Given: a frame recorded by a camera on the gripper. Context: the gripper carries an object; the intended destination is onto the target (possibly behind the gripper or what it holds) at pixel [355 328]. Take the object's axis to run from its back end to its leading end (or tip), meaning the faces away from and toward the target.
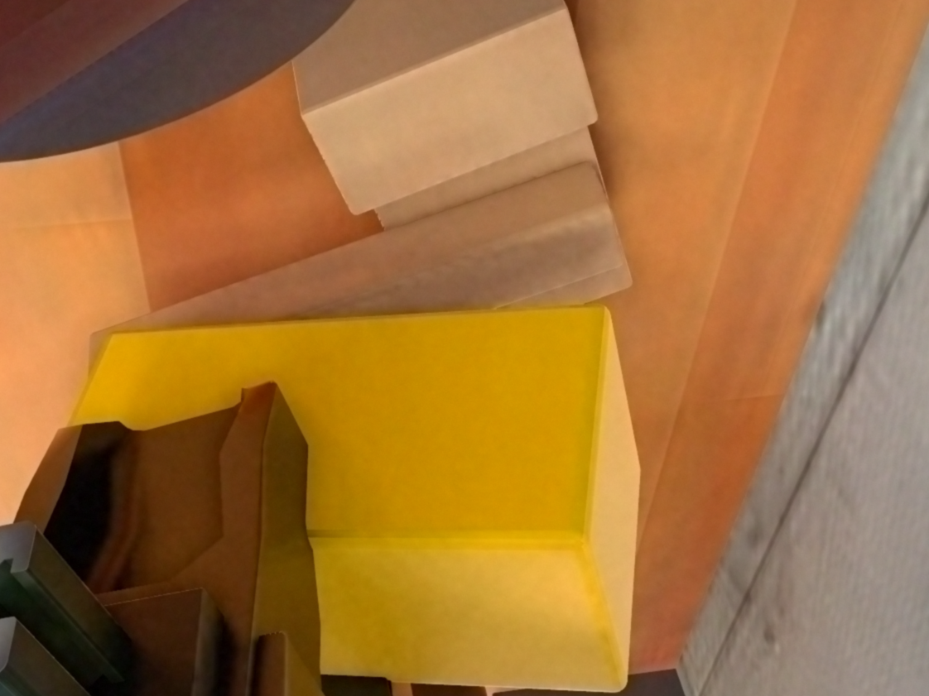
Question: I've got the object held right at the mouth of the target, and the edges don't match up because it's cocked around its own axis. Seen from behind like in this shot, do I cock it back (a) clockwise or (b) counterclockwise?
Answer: b
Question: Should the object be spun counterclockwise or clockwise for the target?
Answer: Counterclockwise
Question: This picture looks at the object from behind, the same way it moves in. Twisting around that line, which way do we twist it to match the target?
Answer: Counterclockwise.
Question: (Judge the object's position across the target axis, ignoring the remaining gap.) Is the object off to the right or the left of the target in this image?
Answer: The right
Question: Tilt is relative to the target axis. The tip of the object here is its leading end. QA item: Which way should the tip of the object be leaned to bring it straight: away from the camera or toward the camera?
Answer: The tip should be leaned 2° away from the camera.
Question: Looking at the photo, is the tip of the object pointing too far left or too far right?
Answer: It's pointing too far right.
